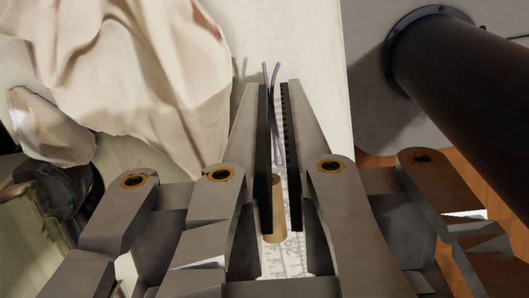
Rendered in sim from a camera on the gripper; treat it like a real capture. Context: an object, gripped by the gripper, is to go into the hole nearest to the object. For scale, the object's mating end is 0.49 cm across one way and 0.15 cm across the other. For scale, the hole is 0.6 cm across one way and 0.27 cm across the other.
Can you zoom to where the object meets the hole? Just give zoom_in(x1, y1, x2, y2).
zoom_in(220, 100, 340, 220)
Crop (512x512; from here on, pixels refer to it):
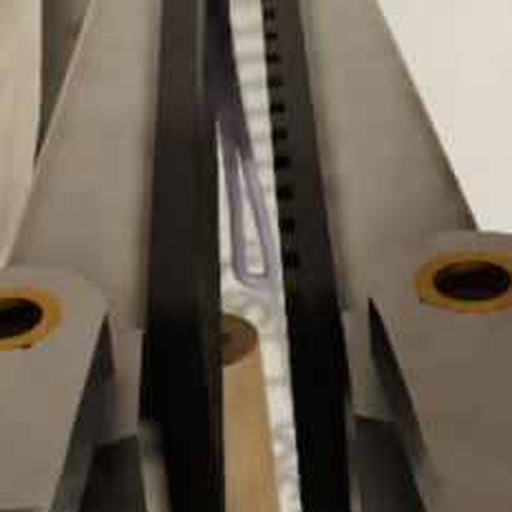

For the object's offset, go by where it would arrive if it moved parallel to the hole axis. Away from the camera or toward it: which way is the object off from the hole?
away

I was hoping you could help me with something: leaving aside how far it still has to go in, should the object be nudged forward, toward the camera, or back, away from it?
forward

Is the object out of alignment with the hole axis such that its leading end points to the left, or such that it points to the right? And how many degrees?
1° right

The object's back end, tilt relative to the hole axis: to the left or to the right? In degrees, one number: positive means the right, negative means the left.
-1

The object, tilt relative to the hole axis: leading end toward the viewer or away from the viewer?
Away

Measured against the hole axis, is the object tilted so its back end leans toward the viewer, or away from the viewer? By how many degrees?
11° toward
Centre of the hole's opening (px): [202, 341]
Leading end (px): [259, 287]
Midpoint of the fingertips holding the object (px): [236, 40]
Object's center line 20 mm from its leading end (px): [237, 130]
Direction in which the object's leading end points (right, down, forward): [0.13, 0.78, 0.61]
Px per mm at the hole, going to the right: 9.9
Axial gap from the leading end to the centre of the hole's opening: 2 mm
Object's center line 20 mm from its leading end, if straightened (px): [238, 110]
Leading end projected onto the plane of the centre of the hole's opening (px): [261, 304]
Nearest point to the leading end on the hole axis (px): [199, 323]
